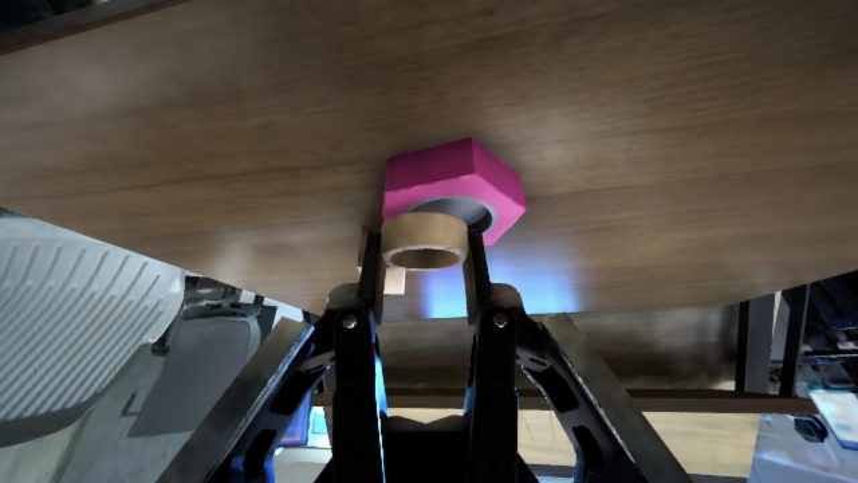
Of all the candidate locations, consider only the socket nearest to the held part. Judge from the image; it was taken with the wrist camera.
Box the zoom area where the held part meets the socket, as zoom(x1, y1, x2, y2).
zoom(310, 80, 570, 340)
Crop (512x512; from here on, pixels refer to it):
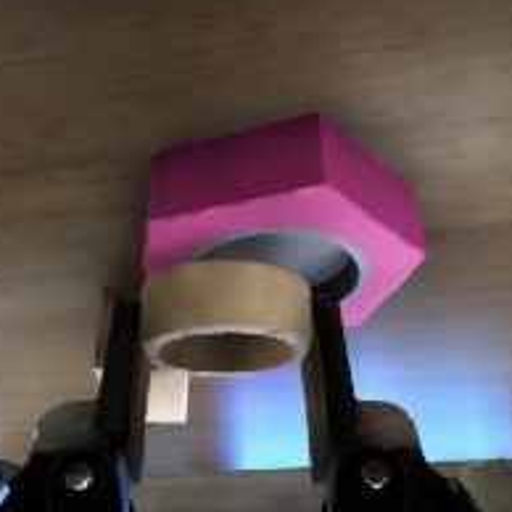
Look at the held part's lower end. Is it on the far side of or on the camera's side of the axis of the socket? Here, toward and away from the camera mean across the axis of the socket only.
Camera's side
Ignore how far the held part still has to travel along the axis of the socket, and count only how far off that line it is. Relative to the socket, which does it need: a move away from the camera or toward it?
away
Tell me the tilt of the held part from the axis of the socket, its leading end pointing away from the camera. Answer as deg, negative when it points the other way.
-6
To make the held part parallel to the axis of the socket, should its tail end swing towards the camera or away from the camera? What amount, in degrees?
Towards, 6 deg
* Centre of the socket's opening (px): (272, 283)
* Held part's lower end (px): (225, 296)
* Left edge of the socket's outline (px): (188, 285)
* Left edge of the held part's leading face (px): (142, 299)
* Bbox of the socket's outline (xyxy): [188, 233, 359, 321]
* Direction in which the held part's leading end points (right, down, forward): [-0.02, -0.94, 0.35]
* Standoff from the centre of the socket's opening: 5.6 mm
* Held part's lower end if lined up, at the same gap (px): (273, 303)
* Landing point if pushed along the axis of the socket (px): (225, 276)
